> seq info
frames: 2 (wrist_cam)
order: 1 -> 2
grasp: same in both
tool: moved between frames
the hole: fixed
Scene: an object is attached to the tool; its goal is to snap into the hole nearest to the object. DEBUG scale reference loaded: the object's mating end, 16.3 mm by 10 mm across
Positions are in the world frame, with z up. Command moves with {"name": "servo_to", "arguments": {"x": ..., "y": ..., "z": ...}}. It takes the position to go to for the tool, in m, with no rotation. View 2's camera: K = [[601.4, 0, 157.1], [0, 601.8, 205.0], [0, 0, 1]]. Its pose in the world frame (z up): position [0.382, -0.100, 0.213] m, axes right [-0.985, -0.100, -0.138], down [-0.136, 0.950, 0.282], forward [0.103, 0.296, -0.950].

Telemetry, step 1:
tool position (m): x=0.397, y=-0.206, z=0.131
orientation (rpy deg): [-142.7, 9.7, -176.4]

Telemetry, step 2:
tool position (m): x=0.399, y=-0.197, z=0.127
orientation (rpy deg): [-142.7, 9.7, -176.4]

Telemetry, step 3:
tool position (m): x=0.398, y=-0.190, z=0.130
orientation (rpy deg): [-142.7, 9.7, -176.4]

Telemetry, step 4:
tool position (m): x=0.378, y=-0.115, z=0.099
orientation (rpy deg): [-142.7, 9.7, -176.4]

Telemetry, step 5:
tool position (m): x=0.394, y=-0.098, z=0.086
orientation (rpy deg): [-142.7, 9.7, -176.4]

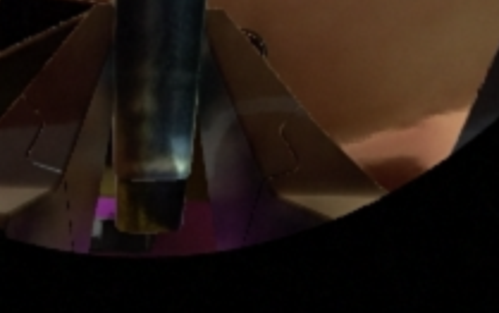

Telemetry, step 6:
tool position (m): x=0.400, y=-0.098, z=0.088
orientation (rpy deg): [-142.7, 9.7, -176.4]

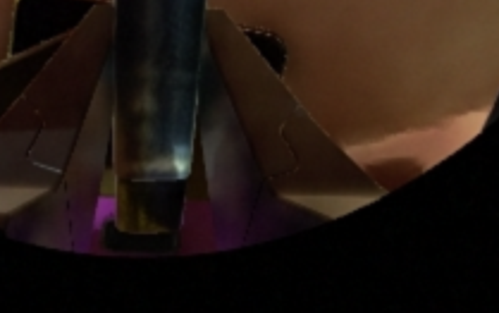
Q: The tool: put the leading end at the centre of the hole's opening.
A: {"name": "servo_to", "arguments": {"x": 0.402, "y": -0.093, "z": 0.084}}
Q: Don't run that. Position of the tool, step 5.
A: x=0.394, y=-0.098, z=0.086
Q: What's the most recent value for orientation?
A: [-142.7, 9.7, -176.4]
